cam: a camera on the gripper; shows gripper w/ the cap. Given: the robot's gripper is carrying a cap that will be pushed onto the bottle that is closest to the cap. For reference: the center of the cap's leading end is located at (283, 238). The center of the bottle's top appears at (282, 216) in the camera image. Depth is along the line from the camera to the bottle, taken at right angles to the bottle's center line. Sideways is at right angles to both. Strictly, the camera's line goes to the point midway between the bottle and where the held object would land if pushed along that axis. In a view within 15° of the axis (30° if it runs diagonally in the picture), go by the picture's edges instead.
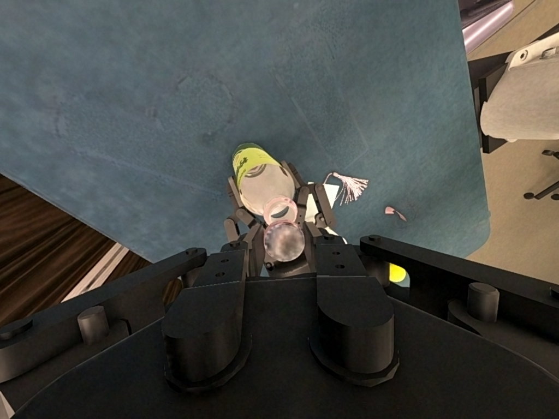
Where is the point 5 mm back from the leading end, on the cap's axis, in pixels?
(283, 240)
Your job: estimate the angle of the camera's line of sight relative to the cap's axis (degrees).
18 degrees
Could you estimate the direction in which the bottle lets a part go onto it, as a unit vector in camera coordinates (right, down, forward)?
[-0.21, -0.42, 0.88]
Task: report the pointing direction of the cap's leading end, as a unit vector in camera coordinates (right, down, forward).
[0.02, -0.17, 0.98]
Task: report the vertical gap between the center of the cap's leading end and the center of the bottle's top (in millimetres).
33 mm
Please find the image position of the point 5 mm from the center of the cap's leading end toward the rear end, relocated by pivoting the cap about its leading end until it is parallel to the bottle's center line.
(285, 242)
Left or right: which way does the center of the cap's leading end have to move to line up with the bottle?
right
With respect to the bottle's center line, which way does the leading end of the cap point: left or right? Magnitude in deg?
right, 6 degrees
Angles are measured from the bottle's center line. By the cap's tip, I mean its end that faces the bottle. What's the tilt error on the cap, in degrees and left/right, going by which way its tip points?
6° right
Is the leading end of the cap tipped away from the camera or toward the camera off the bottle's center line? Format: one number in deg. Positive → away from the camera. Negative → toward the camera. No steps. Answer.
20
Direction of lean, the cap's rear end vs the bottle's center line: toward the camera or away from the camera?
toward
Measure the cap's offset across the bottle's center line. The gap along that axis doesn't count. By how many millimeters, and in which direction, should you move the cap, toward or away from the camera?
3 mm away from the camera
